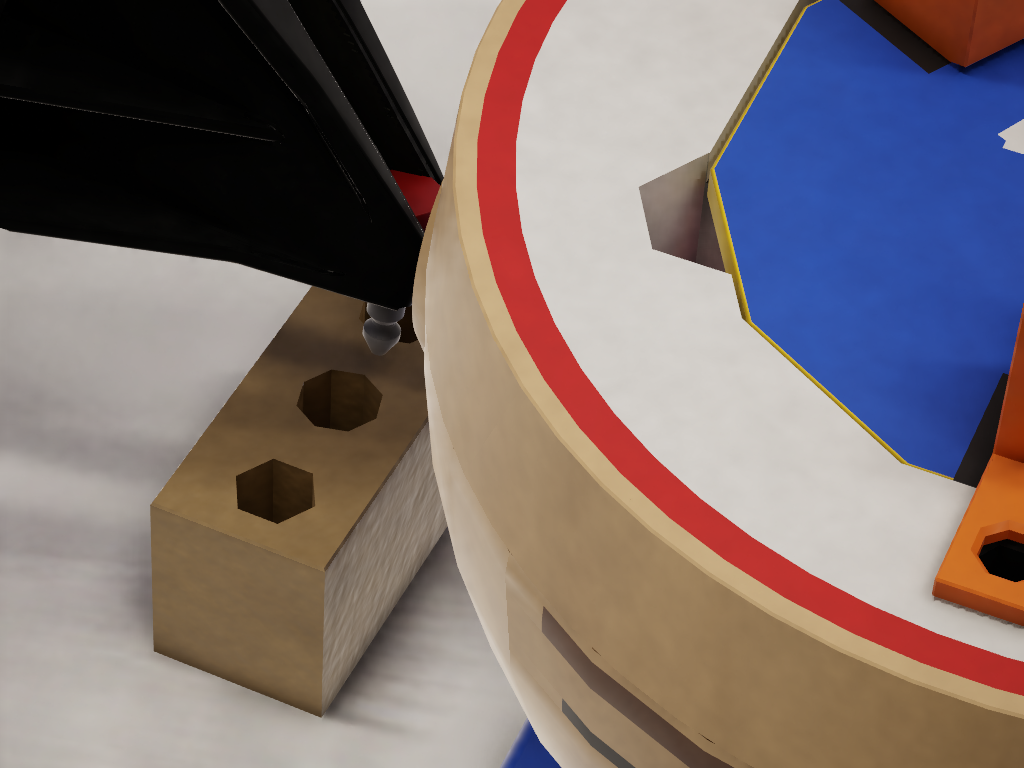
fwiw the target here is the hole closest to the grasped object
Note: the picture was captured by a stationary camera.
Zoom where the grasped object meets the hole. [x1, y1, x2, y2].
[150, 150, 540, 540]
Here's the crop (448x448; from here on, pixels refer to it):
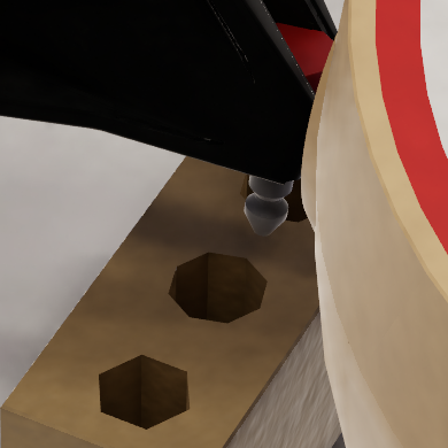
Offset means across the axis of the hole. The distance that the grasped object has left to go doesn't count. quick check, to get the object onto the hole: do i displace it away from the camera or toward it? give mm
away from the camera, 0.6 mm
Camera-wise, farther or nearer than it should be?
Nearer
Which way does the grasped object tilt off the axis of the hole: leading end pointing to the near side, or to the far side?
near side
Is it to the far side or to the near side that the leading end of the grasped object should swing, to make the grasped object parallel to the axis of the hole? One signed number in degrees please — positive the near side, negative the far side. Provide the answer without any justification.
-8
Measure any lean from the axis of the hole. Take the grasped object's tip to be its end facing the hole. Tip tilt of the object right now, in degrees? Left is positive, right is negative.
+7°
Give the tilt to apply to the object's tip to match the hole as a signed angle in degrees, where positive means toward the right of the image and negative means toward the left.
+7°
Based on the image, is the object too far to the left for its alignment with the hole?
No
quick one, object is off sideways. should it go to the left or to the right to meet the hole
to the left
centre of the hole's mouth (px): (217, 287)
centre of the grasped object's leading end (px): (262, 232)
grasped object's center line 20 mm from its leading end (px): (282, 116)
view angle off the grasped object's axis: 53 degrees
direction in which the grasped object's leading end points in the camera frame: [-0.16, 0.78, 0.60]
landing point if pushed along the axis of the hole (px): (259, 292)
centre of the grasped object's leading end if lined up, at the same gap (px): (219, 227)
